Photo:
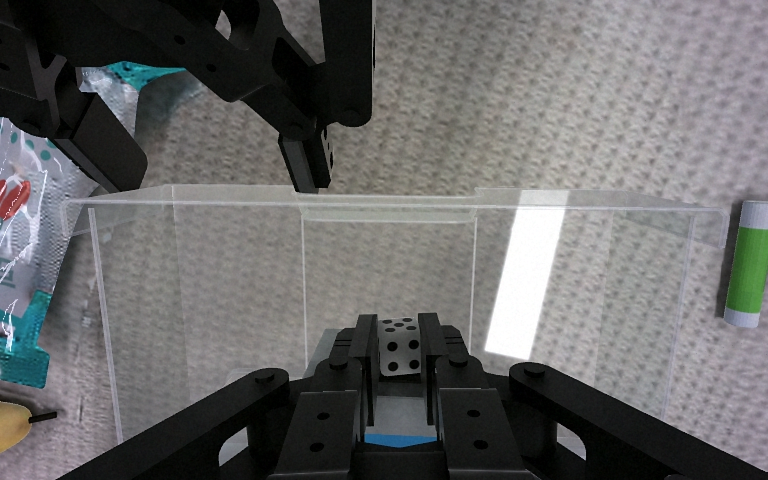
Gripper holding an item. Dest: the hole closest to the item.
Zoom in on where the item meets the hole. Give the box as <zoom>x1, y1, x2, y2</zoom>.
<zoom>340, 330, 480, 470</zoom>
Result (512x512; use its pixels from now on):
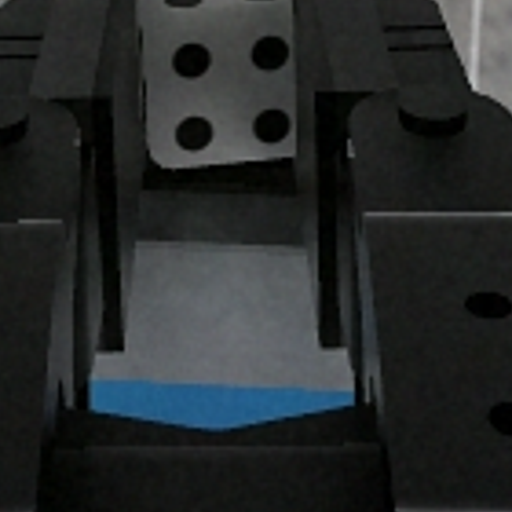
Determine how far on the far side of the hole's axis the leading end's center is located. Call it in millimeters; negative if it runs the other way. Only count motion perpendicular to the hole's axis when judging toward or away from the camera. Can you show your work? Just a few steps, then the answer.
Leading end at (220, 129), hole at (236, 133)
Gap along the axis ≈ 4.4 mm
Pushed straight in, it lands at (219, 170)
Its miss has a component of 37.5 px nearer to the camera
Scale that way ≈ 4.86 px/mm
Offset = 37.5 / 4.86 = 7.7 mm
Answer: -7.7
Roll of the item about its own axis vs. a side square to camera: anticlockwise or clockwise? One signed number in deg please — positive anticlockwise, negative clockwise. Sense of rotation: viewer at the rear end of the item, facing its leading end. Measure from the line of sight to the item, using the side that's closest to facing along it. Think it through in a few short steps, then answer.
Across its leading end, its midline runs from (143, 137) to (296, 122)
Square to the camera, that would run from (143, 131) to (298, 128)
So it's rolled about 9° anticlockwise
Answer: 9
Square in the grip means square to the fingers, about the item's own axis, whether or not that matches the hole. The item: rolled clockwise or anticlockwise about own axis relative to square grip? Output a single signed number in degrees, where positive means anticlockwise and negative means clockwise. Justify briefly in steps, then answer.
Across its leading end, its midline runs from (143, 137) to (296, 122)
Square in the fingers, that would run from (143, 131) to (298, 128)
So it's rolled about 9° anticlockwise
Answer: 9
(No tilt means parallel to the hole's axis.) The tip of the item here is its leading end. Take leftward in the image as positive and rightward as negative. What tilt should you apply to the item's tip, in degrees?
3°
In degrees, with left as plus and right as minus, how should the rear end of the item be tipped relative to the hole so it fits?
-3°
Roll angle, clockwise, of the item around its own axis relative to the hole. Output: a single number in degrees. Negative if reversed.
-10
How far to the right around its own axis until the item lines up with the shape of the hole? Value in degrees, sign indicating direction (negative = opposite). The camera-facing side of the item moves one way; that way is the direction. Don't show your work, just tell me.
-10
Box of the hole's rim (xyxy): [131, 84, 341, 188]
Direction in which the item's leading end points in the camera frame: [0.04, 0.98, 0.21]
